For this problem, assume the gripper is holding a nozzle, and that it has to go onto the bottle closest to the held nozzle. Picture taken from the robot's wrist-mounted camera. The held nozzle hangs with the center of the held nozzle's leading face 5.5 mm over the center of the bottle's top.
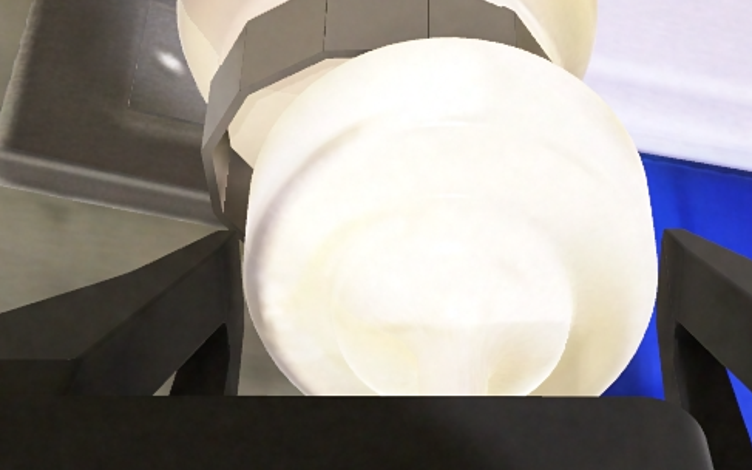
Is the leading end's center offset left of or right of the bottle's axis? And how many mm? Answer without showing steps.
9 mm right
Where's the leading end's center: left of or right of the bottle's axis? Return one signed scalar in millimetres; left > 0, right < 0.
-9
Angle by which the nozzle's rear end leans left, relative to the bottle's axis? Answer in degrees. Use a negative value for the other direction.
0
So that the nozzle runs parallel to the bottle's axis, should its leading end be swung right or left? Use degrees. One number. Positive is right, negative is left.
0
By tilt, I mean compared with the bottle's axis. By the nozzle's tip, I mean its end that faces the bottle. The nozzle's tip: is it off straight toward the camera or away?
Away, by 11°.
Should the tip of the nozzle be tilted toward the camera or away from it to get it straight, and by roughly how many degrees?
Toward the camera, 11°
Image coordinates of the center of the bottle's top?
[384, 182]
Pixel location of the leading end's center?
[449, 214]
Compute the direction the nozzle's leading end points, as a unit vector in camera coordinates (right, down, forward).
[0.03, -0.63, 0.77]
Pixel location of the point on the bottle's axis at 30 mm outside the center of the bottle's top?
[380, 362]
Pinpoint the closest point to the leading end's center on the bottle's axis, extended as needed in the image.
[383, 213]
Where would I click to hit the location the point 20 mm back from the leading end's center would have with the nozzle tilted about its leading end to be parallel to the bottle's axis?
[450, 334]
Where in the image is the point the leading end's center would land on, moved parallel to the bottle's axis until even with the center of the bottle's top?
[448, 183]
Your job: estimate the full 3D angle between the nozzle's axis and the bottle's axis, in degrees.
11
